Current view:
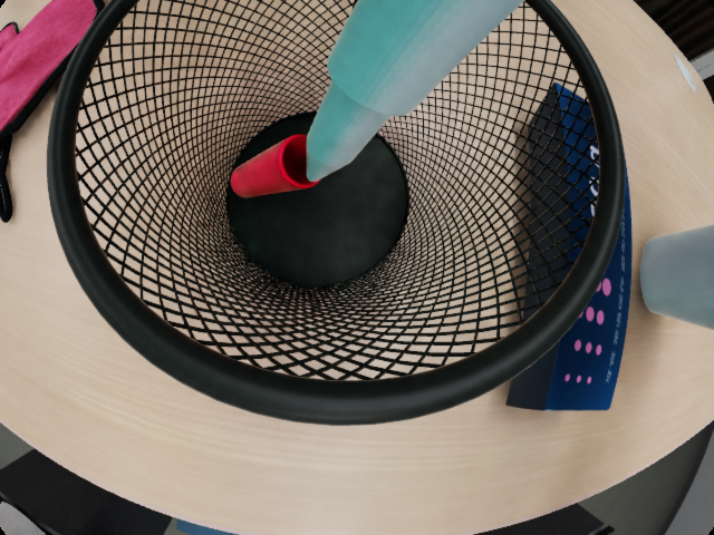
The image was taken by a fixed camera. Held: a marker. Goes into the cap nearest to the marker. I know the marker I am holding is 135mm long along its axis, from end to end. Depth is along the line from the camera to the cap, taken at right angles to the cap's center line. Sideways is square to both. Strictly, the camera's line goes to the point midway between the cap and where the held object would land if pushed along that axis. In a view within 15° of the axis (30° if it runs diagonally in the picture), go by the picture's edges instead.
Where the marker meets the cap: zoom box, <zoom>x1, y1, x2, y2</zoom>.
<zoom>220, 60, 440, 280</zoom>
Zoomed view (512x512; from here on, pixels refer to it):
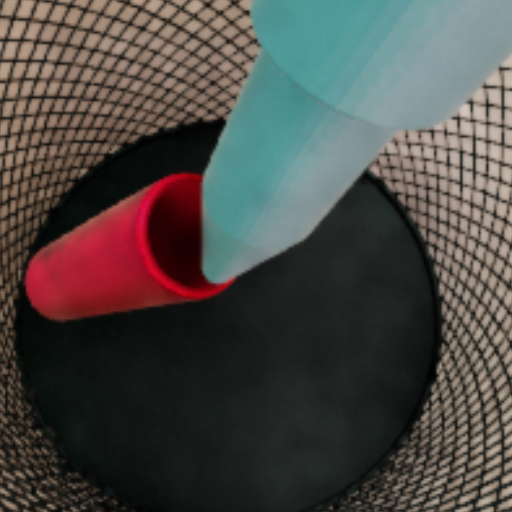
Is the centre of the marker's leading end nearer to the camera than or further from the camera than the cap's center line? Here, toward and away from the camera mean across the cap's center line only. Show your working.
Leading end at [215, 272], cap at [195, 234]
Gap along the axis ≈ 11.6 mm
Pushed straight in, it lands at [160, 286]
Its miss has a component of 47.8 px nearer to the camera
Scale that way ≈ 6.83 px/mm
Offset = 47.8 / 6.83 = 7.0 mm
=> Nearer
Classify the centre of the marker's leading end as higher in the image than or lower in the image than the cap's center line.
Lower
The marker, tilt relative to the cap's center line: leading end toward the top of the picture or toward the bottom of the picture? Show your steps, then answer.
Leading end at [215, 272]
30 mm back along its center line: [330, 89]
If it were straight, that would be at [444, 227]
The difference has a component of 157.9 px toward the top of the picture
At about 13.09 px/mm, that's 157.9 / 13.09 = 12.1 mm
Its back end leans asin(12.1 / 30) = 24° that way, so its leading end points toward the bottom of the picture
=> Down
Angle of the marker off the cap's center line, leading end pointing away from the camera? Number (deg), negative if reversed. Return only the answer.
11
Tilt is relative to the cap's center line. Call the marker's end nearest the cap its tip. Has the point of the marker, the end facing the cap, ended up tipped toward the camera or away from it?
Away from it
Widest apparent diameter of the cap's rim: 108 px
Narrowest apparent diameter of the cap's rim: 90 px
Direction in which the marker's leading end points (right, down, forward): [-0.39, 0.20, 0.90]
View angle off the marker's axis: 32 deg
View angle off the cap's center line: 35 deg
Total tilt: 26 deg
